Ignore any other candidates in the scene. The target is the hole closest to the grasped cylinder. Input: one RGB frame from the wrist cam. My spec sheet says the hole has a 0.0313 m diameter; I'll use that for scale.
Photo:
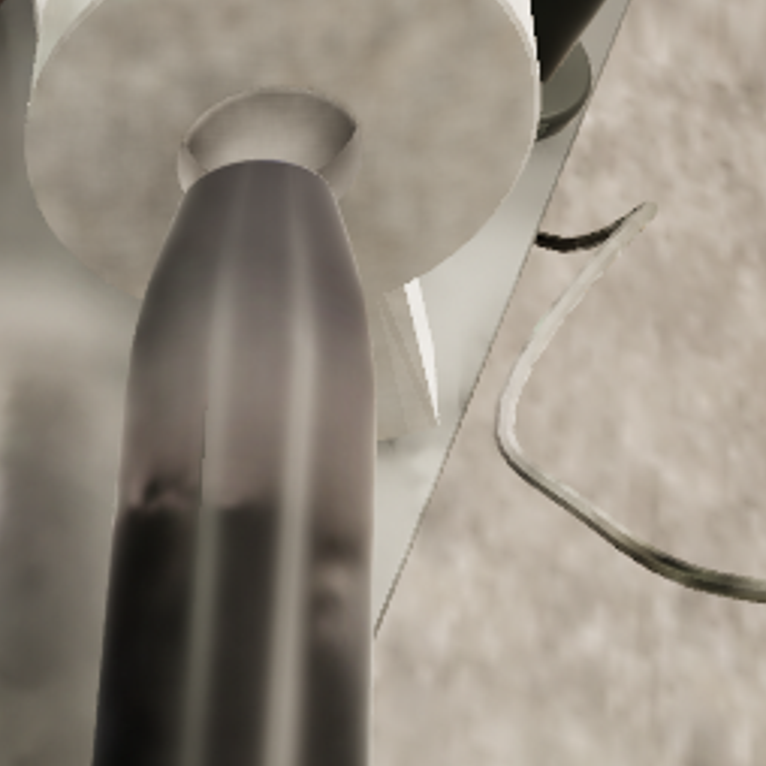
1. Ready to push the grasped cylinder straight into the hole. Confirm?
No. Swing the grasped cylinder's rear end 10° toward the camera, pivoting on its leading end. Shift the grasped cylinder 2 mm right and 3 mm away from the camera. Then guide it straight in.
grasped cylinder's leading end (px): (256, 200)
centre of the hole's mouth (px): (268, 162)
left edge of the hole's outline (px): (176, 168)
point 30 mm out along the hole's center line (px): (266, 298)
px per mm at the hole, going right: 5.9
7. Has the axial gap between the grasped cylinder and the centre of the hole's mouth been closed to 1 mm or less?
no
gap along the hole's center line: 12 mm
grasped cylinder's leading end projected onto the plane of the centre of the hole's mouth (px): (257, 150)
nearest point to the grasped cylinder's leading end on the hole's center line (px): (267, 212)
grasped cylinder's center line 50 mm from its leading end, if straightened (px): (250, 453)
